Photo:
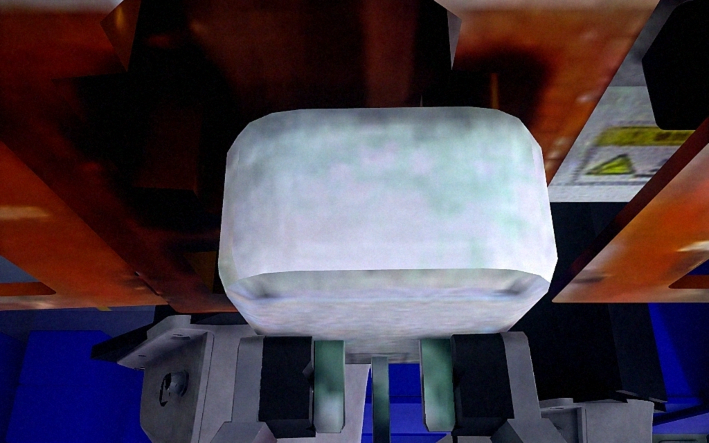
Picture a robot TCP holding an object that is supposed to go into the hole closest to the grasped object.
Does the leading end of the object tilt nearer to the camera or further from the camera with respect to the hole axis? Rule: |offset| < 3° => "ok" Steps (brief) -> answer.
If it were straight, the object would be seen about 63° from end-on
It's seen about 65° from end-on
Its tail end leans 65 - 63 = 2° further from the camera, so its leading end points nearer to the camera
=> ok

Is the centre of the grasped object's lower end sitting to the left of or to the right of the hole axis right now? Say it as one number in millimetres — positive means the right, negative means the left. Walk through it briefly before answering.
Leading end at (378,197), hole at (301,140)
Gap along the axis ≈ 12.2 mm
Pushed straight in, it lands at (378,150)
Its miss has a component of 76.5 px to the right
Scale that way ≈ 4.39 px/mm
Offset = 76.5 / 4.39 = 17.4 mm
=> 17.4

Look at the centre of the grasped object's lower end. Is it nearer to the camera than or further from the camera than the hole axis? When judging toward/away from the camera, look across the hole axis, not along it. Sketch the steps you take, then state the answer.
Leading end at (378,197), hole at (301,140)
Gap along the axis ≈ 12.2 mm
Pushed straight in, it lands at (378,150)
Its miss has a component of 8.7 px further from the camera
Scale that way ≈ 2.32 px/mm
Offset = 8.7 / 2.32 = 3.8 mm
=> Further

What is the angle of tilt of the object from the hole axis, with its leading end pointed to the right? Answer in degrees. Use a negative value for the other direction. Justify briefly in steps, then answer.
Leading end at (378,197)
50 mm back along its center line: (385,435)
If it were straight, that would be at (382,435)
The difference has a component of 3.4 px to the right
At about 5.27 px/mm, that's 3.4 / 5.27 = 0.6 mm
Its tail end leans asin(0.6 / 50) = 1° that way, so its leading end points to the left
=> -1

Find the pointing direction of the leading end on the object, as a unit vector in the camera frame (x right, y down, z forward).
[-0.01, -0.92, 0.39]

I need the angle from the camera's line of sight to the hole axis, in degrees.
58°

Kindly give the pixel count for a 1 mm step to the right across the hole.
4.5
